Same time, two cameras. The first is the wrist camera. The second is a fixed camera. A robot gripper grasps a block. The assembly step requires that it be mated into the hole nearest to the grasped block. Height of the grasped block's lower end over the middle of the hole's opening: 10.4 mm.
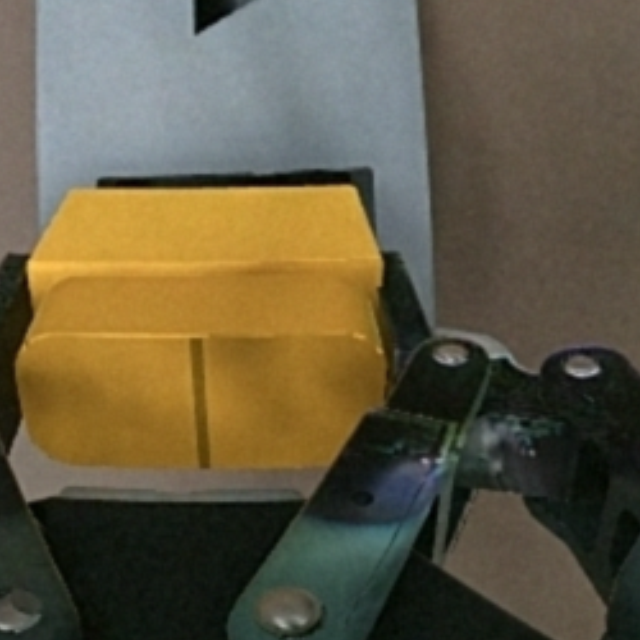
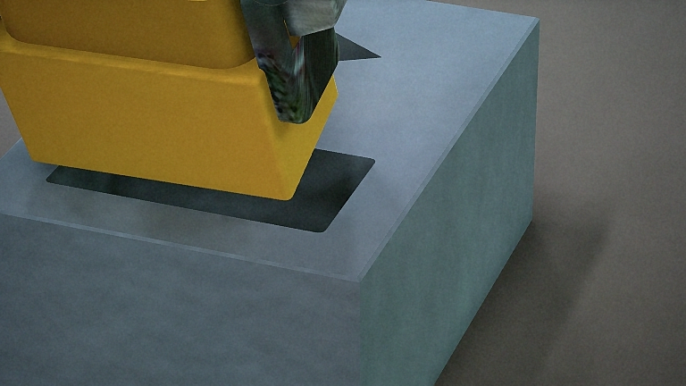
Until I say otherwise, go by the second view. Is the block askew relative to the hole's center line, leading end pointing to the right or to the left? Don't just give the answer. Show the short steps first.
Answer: Leading end at (184, 126)
30 mm back along its center line: (151, 31)
If it were straight, that would be at (178, 2)
The difference has a component of 28.1 px to the left
At about 4.78 px/mm, that's 28.1 / 4.78 = 5.9 mm
Its tail end leans asin(5.9 / 30) = 11° that way, so its leading end points to the right
Answer: Right
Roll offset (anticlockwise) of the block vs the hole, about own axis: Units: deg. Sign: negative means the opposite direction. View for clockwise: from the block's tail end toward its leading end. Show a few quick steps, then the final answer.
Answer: Across its leading end, its midline runs from (57, 108) to (315, 146)
Matched to the hole, that would run from (56, 109) to (316, 144)
So it's rolled about 1° clockwise
Answer: -1
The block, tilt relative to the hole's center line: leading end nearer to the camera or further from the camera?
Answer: Further
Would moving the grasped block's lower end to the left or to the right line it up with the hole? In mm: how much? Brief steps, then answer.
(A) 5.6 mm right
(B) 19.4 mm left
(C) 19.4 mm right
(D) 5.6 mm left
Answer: Leading end at (184, 126), hole at (211, 170)
Gap along the axis ≈ 10.4 mm
Pushed straight in, it lands at (186, 168)
Its miss has a component of 25.6 px to the left
Scale that way ≈ 4.56 px/mm
Offset = 25.6 / 4.56 = 5.6 mm
Answer: A
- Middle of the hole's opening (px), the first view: (238, 245)
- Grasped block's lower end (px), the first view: (213, 254)
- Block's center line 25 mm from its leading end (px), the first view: (208, 310)
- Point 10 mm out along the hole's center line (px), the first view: (239, 248)
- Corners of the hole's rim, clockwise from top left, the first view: (95, 177), (372, 166), (380, 308), (102, 321)
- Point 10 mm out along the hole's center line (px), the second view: (210, 130)
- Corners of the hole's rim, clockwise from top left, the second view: (109, 112), (377, 159), (323, 233), (43, 181)
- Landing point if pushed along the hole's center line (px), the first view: (214, 251)
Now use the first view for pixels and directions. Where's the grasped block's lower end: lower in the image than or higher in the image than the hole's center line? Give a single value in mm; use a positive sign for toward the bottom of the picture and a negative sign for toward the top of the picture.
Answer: 1.5
